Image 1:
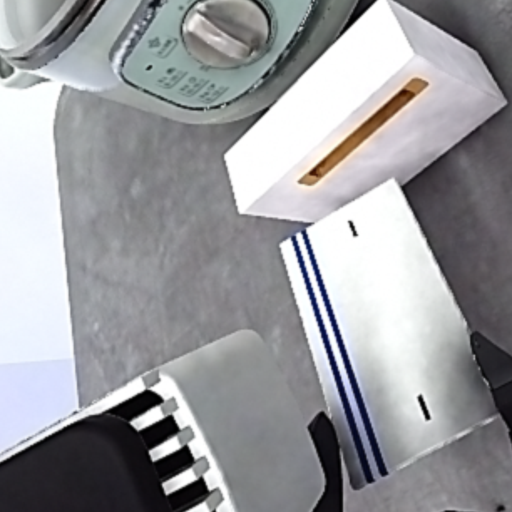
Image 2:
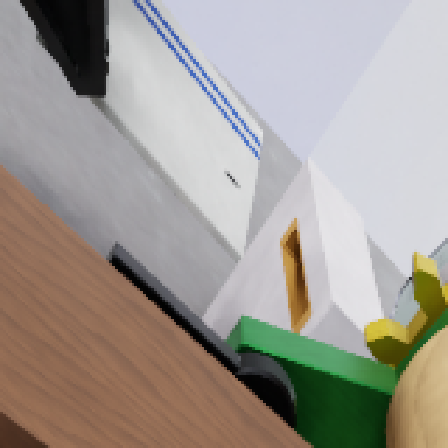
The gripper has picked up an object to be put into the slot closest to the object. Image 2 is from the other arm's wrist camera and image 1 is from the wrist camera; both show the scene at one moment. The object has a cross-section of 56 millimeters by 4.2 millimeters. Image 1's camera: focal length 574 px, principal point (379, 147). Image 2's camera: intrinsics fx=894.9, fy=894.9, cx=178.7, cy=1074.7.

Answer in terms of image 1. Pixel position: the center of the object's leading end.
(337, 211)
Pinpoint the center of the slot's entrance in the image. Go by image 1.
(359, 135)
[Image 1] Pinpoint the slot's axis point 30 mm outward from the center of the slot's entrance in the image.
(384, 195)
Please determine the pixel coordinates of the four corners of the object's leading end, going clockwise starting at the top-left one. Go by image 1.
(280, 242), (391, 176), (395, 181), (285, 245)
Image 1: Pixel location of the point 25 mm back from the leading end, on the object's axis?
(357, 262)
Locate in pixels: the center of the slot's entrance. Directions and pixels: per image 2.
(295, 275)
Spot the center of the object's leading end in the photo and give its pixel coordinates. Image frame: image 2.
(250, 199)
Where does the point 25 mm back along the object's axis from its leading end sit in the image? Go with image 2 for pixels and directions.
(206, 145)
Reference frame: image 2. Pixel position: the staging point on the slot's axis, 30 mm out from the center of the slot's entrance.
(238, 218)
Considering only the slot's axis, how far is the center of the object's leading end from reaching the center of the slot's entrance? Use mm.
22.8 mm
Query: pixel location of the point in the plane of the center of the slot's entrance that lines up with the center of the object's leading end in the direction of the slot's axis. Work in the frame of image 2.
(292, 242)
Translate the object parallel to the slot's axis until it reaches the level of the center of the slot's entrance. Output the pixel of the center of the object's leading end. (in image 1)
(321, 167)
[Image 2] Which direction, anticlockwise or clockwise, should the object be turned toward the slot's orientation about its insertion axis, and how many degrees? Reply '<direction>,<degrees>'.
anticlockwise,21
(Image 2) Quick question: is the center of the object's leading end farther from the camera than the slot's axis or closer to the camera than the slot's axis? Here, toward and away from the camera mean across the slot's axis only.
Farther
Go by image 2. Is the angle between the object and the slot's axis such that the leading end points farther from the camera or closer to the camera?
Farther
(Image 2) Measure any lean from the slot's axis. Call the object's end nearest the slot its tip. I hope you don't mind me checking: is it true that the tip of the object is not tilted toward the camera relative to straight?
Yes
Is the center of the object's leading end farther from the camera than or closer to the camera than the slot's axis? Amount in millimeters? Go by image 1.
12.8 mm farther
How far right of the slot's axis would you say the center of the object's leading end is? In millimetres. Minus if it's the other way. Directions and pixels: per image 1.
-19.9
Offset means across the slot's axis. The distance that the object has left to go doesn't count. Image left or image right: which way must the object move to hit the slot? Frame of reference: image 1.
Image right
